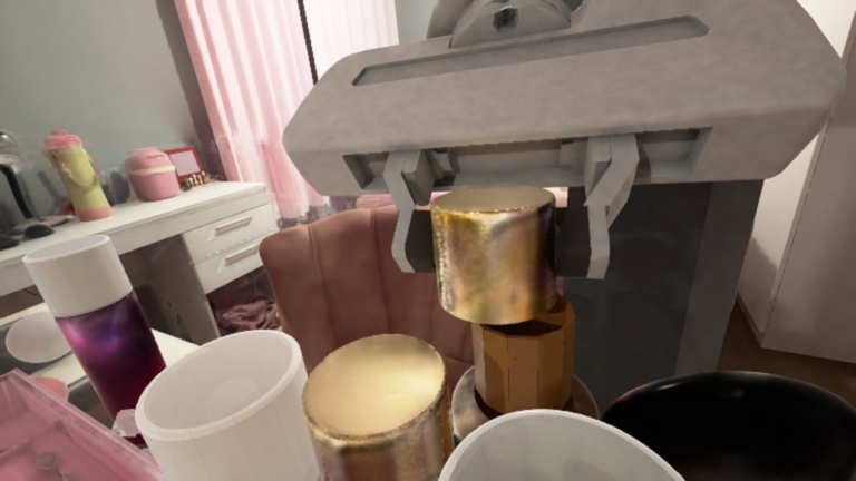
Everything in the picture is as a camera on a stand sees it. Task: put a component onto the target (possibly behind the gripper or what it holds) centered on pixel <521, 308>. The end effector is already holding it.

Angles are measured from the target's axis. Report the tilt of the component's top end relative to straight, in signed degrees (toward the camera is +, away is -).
-3°
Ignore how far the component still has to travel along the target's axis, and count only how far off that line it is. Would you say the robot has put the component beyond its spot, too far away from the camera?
Yes
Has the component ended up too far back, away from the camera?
Yes
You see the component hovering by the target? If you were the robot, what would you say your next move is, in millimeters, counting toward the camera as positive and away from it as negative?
+3 mm
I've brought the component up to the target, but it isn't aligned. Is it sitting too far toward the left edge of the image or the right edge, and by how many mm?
The left edge, 9 mm
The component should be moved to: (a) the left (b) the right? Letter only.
b
